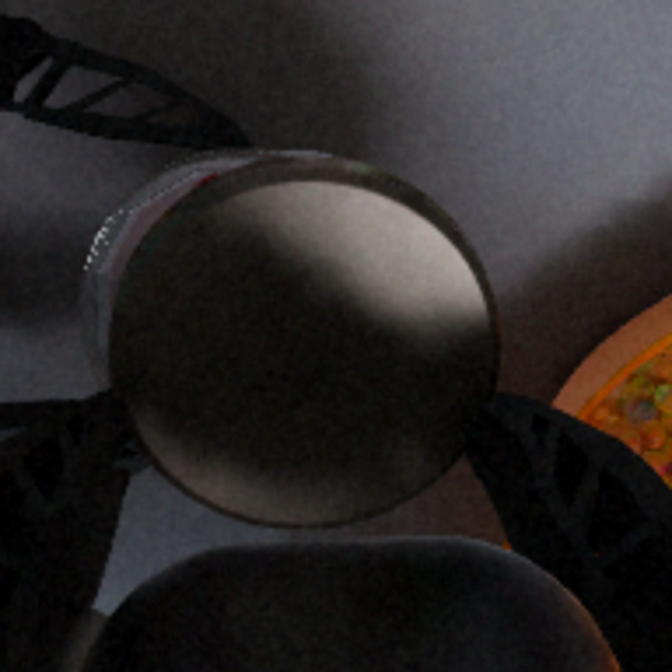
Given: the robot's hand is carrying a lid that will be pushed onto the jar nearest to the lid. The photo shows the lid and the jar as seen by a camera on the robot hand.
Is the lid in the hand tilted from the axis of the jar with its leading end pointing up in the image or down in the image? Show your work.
Leading end at [306, 344]
10 mm back along its center line: [307, 363]
If it were straight, that would be at [297, 356]
The difference has a component of 7.6 px down in the image
At about 4.62 px/mm, that's 7.6 / 4.62 = 1.6 mm
Its rear end leans asin(1.6 / 10) = 9° that way, so its leading end points up in the image
Final answer: up
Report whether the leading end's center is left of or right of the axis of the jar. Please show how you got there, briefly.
Leading end at [306, 344], jar at [230, 319]
Gap along the axis ≈ 19.3 mm
Pushed straight on, it lands at [320, 326]
Its miss has a component of 90.2 px right
Scale that way ≈ 3.94 px/mm
Offset = 90.2 / 3.94 = 22.9 mm
Final answer: right
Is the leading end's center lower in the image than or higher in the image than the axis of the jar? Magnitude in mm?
lower, 1.0 mm
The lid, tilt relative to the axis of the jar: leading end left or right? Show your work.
Leading end at [306, 344]
10 mm back along its center line: [307, 363]
If it were straight, that would be at [297, 356]
The difference has a component of 9.9 px right
At about 4.65 px/mm, that's 9.9 / 4.65 = 2.1 mm
Its rear end leans asin(2.1 / 10) = 12° that way, so its leading end points left
Final answer: left
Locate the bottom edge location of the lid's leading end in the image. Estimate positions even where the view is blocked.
[305, 511]
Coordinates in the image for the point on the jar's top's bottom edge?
[233, 477]
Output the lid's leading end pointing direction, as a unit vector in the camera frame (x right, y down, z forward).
[-0.05, -0.29, 0.96]
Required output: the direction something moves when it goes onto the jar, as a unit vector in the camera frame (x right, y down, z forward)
[0.16, -0.12, 0.98]
